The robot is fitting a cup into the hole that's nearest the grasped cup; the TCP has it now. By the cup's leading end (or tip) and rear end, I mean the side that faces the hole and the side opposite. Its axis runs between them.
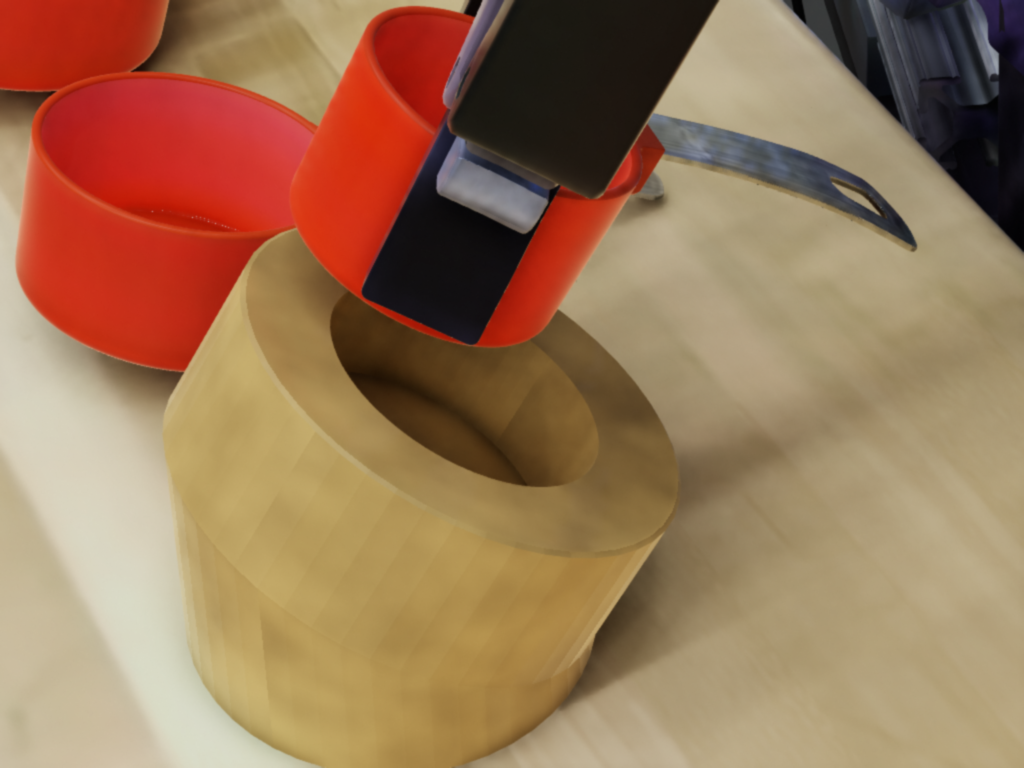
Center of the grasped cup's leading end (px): (415, 260)
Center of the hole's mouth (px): (465, 382)
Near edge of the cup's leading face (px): (378, 317)
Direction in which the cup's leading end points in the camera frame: [-0.45, 0.76, 0.47]
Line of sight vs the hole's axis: 60.7°
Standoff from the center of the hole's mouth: 1.16 cm
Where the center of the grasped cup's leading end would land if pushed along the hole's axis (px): (384, 310)
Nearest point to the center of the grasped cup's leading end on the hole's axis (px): (497, 332)
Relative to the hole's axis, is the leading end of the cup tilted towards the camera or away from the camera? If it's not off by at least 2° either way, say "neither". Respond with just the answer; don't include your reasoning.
neither
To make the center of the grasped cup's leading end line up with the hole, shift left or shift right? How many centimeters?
1.86 cm right
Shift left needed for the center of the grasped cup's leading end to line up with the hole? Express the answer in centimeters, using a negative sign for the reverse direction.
-1.86
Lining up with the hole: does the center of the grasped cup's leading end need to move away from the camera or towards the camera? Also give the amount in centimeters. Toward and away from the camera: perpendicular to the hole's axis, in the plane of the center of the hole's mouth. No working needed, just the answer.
0.66 cm towards
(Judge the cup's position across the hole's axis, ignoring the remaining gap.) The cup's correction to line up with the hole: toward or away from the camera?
Toward
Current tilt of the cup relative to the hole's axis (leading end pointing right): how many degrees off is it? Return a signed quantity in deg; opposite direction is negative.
1.3
